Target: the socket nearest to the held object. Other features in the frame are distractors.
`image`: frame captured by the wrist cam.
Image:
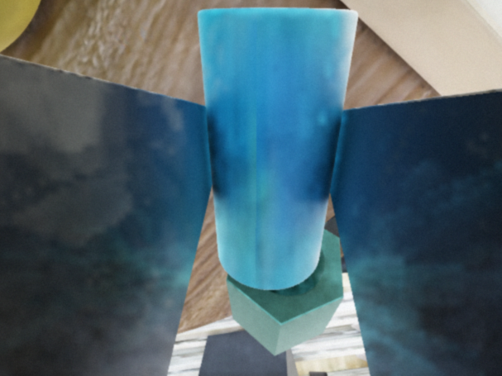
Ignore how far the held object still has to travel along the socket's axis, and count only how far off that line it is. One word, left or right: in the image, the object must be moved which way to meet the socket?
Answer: right
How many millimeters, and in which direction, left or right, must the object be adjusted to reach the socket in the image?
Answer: 6.3 mm, right
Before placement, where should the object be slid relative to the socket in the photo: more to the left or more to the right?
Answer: It should be slid more to the right.
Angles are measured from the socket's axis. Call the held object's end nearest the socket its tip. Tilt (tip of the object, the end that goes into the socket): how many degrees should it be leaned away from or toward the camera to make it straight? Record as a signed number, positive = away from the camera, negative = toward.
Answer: 16°
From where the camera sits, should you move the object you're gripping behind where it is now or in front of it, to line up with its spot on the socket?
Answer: Behind
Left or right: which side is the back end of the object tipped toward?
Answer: Left
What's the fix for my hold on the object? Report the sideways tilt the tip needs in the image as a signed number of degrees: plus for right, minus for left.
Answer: -2°
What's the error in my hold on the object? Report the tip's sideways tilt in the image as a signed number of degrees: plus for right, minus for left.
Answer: 2°
